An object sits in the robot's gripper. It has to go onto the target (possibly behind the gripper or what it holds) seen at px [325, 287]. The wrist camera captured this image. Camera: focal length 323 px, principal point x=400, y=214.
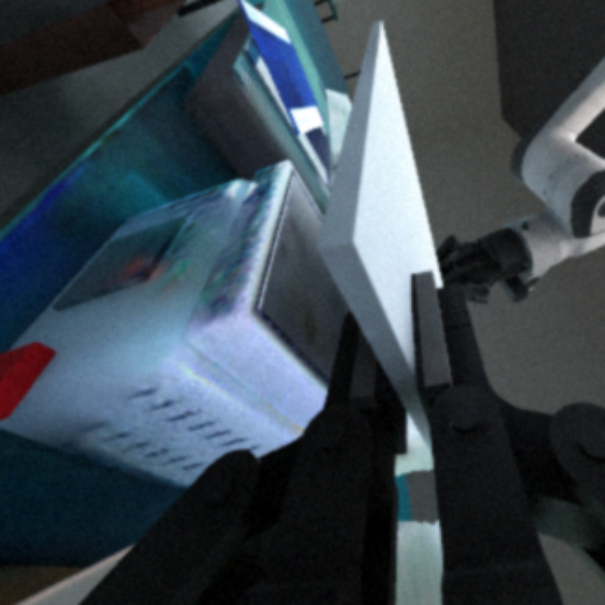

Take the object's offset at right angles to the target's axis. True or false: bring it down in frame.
False

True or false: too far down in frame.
True

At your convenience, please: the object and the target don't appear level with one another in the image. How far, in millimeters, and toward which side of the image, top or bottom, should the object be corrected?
Toward the top, 14.9 mm

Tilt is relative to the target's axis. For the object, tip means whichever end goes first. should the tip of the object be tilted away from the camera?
no

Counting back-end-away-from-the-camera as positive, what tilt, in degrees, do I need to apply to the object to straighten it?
2 degrees

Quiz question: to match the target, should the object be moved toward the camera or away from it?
Away from it

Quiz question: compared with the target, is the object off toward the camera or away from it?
Toward it

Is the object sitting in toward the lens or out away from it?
in

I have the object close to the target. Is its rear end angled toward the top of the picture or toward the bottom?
Bottom
